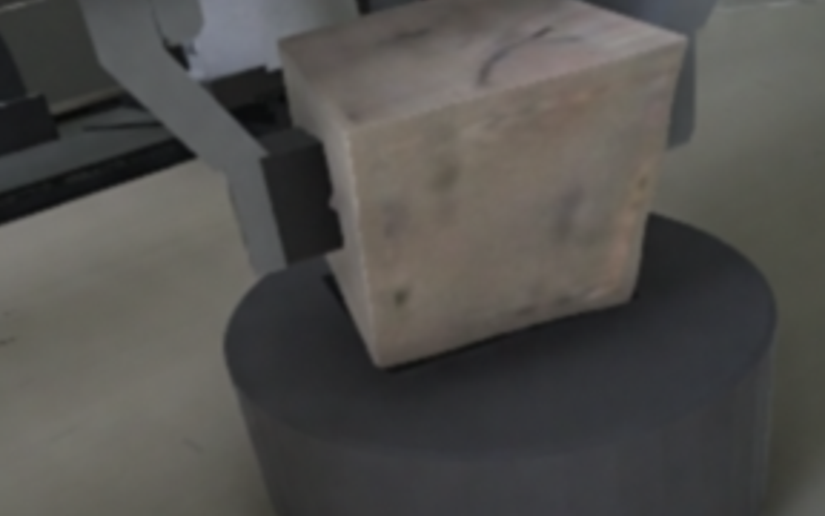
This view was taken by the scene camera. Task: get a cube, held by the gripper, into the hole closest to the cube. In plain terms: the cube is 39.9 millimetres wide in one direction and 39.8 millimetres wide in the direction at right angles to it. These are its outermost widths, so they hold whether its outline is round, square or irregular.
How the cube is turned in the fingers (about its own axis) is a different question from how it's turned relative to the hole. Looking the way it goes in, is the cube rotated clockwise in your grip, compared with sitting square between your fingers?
Yes

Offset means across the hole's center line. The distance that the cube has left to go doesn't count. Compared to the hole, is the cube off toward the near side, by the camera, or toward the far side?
Toward the near side, 8 mm.

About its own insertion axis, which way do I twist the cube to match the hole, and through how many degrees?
Counterclockwise, through 3 degrees.

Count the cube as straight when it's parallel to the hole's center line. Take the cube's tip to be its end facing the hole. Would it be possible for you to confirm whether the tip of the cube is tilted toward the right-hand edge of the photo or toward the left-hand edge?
It is tilted toward the left-hand edge.

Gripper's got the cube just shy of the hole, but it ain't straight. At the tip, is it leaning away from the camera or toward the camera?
Away
